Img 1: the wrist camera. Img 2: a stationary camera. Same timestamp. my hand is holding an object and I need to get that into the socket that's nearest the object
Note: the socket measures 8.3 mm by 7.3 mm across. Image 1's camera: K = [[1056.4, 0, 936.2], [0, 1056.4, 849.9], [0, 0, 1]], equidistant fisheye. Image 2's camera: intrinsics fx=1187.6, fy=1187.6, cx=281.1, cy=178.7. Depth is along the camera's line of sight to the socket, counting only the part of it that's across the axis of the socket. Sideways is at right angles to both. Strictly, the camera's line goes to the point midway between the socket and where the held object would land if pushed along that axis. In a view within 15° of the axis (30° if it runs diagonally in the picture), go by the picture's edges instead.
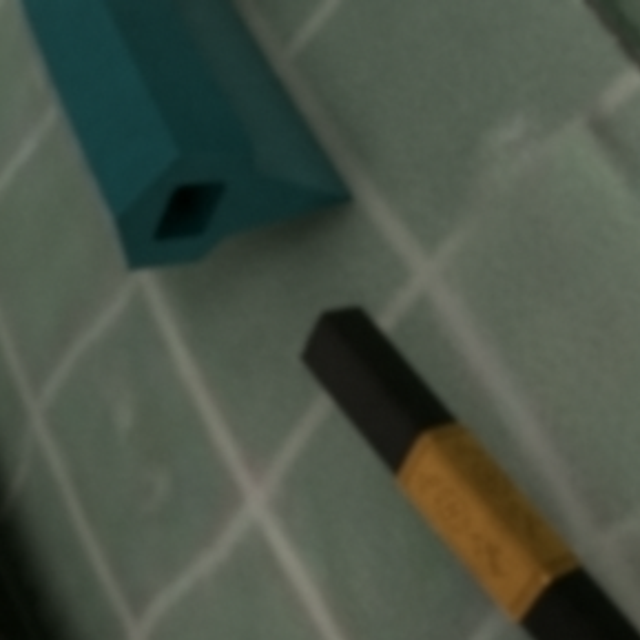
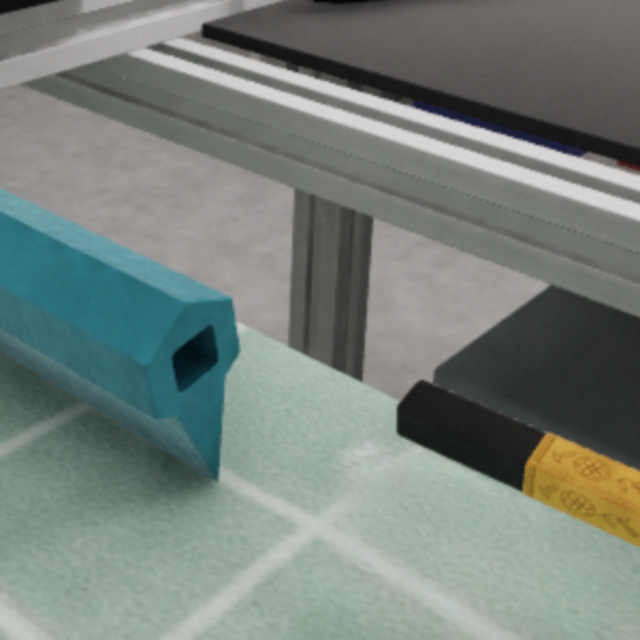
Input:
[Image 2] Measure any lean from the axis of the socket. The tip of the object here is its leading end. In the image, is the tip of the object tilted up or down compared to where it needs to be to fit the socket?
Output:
down

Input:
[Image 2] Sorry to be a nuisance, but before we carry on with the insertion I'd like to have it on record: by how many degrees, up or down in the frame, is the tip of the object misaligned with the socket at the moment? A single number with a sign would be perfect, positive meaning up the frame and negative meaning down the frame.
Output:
-2°

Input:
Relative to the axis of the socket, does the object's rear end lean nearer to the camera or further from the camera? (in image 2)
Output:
Further

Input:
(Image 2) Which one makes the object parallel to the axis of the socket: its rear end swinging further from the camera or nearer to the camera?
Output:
Nearer

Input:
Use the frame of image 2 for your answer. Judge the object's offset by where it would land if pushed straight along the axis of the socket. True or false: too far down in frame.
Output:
False

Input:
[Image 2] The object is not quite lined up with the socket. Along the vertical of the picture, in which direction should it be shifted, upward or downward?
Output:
Downward

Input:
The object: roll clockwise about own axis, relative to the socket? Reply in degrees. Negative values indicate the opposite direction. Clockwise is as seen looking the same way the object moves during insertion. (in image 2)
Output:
1

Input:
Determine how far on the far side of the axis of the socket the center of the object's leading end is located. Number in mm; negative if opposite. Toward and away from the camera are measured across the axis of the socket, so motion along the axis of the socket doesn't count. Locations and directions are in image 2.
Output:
5.7

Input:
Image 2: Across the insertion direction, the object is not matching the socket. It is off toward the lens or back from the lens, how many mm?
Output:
Back from the lens, 5.7 mm.
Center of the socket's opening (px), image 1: (189, 211)
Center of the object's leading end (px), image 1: (327, 328)
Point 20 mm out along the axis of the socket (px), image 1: (255, 331)
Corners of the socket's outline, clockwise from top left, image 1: (174, 184), (230, 180), (203, 236), (150, 242)
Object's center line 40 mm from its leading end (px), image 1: (578, 626)
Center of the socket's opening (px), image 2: (195, 358)
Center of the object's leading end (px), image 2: (406, 405)
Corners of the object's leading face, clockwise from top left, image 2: (419, 374), (418, 405), (393, 435), (393, 404)
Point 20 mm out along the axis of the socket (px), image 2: (306, 417)
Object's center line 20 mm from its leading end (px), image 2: (551, 469)
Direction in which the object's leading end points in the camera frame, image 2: [-0.82, -0.29, 0.50]
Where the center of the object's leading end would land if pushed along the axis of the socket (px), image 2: (239, 324)
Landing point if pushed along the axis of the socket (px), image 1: (221, 147)
